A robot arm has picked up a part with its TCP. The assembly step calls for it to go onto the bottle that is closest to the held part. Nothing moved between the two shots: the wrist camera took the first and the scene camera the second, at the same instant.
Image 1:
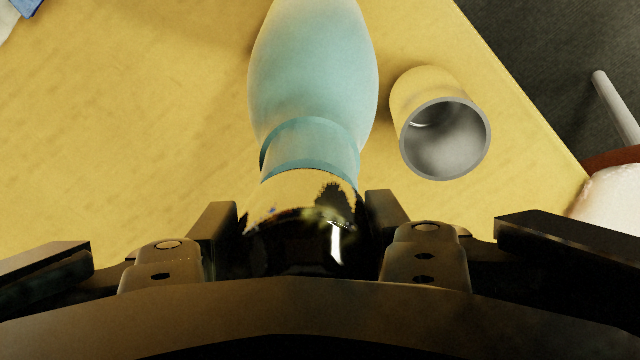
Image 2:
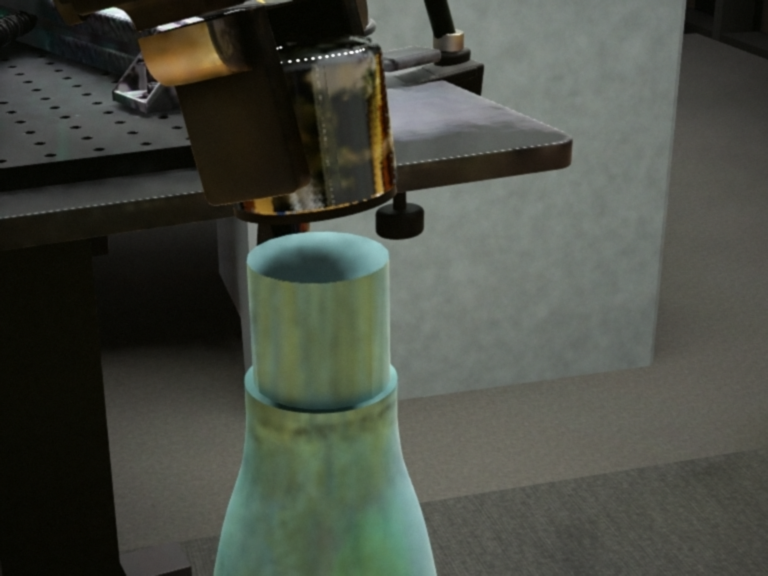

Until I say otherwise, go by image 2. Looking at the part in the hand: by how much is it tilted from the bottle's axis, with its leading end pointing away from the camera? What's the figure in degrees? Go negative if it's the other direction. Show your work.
Leading end at (315, 202)
30 mm back along its center line: (294, 67)
If it were straight, that would be at (313, 67)
The difference has a component of 2.2 px away from the camera
At about 1.03 px/mm, that's 2.2 / 1.03 = 2.1 mm
Its tail end leans asin(2.1 / 30) = 4° that way, so its leading end points towards the camera
Answer: -4

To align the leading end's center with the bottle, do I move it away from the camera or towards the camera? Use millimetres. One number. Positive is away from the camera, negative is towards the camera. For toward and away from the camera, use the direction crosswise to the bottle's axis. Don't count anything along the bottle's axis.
0.0

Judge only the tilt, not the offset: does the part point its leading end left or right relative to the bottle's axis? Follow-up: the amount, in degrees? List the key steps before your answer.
Leading end at (315, 202)
30 mm back along its center line: (294, 67)
If it were straight, that would be at (313, 67)
The difference has a component of 18.8 px left
At about 4.71 px/mm, that's 18.8 / 4.71 = 4.0 mm
Its tail end leans asin(4.0 / 30) = 8° that way, so its leading end points right
Answer: right, 8°

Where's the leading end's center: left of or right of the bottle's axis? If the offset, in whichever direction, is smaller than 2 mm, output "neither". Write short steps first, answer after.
Leading end at (315, 202), bottle at (317, 255)
Gap along the axis ≈ 12.6 mm
Pushed straight on, it lands at (316, 255)
Its miss has a component of 1.2 px left
Scale that way ≈ 4.45 px/mm
Offset = 1.2 / 4.45 = 0.3 mm
Answer: neither
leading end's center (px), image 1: (305, 227)
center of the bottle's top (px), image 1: (307, 206)
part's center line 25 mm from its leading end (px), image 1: (303, 267)
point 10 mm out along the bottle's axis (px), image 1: (306, 223)
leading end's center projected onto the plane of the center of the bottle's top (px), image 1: (306, 205)

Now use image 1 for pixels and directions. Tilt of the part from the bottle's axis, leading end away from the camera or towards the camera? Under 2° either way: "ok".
away
